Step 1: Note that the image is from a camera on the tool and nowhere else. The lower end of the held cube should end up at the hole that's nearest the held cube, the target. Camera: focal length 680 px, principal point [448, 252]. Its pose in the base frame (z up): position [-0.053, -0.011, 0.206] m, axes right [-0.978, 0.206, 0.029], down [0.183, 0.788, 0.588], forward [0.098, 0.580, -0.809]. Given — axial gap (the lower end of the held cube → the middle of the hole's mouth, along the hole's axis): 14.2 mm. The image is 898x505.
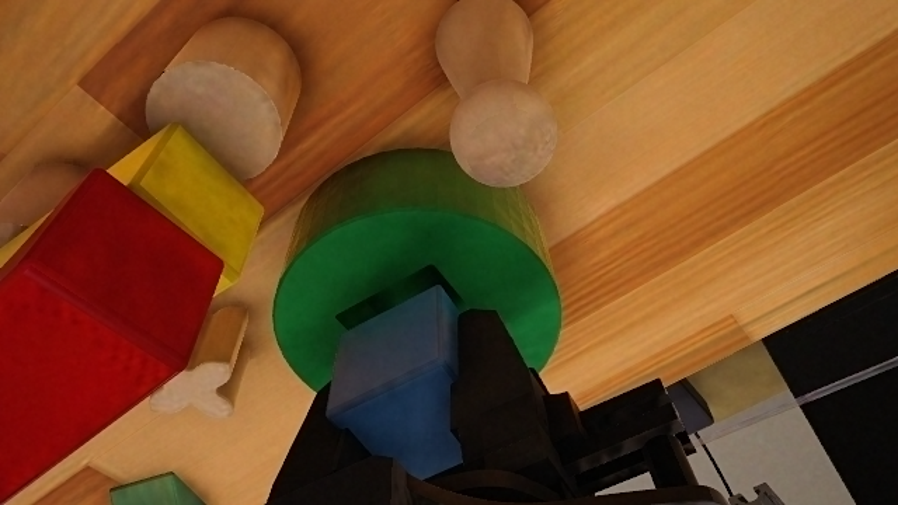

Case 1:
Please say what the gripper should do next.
Swing the held cube's rear end 6 deg further from the camera, pivoting on its leading end. Turn it 3 deg anticlockwise, as seen from its rear end. Move the held cube 5.9 mm further from the camera. Then push it straight in.
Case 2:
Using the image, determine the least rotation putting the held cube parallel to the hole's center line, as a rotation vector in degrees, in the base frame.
[-6, 2, 0]
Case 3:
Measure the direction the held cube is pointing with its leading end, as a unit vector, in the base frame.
[0.03, 0.10, -0.99]
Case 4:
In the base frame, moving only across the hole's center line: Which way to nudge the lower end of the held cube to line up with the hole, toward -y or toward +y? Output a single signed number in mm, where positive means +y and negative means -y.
+5.5
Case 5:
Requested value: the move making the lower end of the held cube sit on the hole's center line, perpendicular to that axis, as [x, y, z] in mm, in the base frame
[2.2, 5.5, 0.0]
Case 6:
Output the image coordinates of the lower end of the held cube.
[421, 351]
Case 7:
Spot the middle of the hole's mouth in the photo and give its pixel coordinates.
[418, 330]
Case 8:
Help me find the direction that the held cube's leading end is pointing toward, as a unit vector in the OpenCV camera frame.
[-0.04, -0.50, 0.87]
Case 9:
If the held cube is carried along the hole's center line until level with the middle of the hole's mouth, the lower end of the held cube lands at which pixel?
[421, 313]
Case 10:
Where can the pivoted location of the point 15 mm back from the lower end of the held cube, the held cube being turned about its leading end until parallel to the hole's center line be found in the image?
[421, 397]
